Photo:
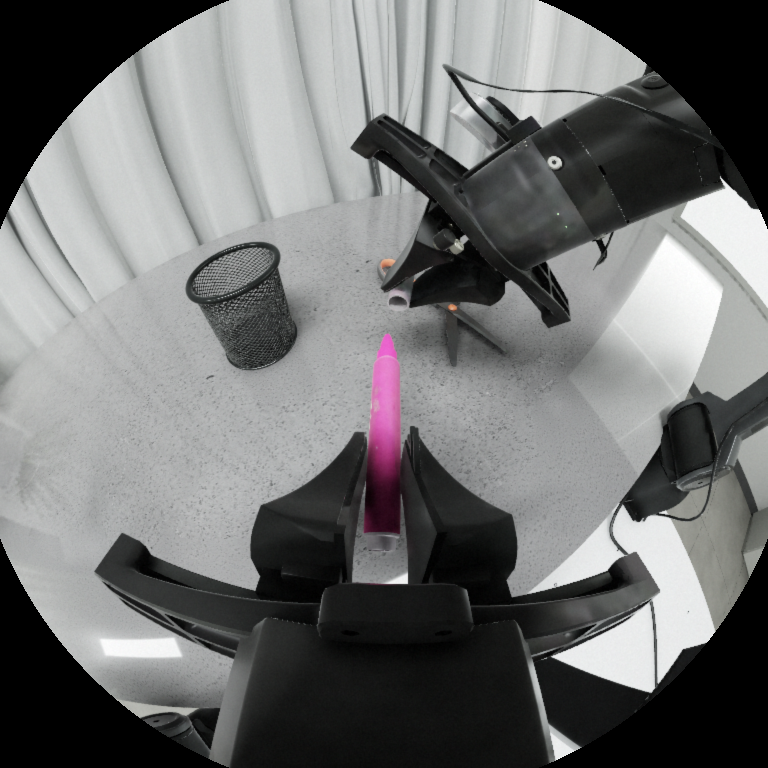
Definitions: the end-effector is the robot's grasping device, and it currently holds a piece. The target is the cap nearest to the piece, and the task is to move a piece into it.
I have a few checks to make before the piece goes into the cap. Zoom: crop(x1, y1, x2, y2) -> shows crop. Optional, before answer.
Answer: crop(350, 260, 450, 360)
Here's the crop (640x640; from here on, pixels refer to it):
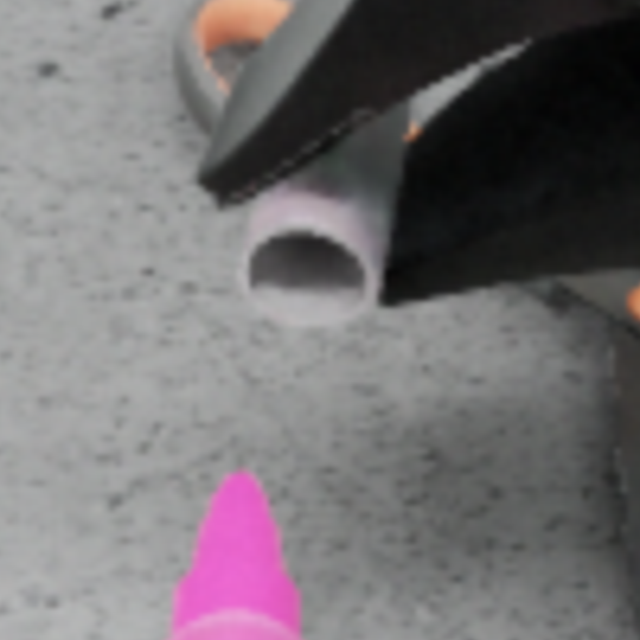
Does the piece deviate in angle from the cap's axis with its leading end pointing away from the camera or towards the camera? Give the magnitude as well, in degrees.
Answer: Away, 8°
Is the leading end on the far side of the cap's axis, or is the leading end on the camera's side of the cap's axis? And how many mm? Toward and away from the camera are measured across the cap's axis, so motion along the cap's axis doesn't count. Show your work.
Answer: Leading end at [240, 475], cap at [306, 277]
Gap along the axis ≈ 24.8 mm
Pushed straight in, it lands at [279, 302]
Its miss has a component of 30.6 px away from the camera
Scale that way ≈ 6.8 px/mm
Offset = 30.6 / 6.8 = 4.5 mm
So: Far side, 4.5 mm
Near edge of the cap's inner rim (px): [316, 233]
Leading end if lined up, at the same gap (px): [268, 451]
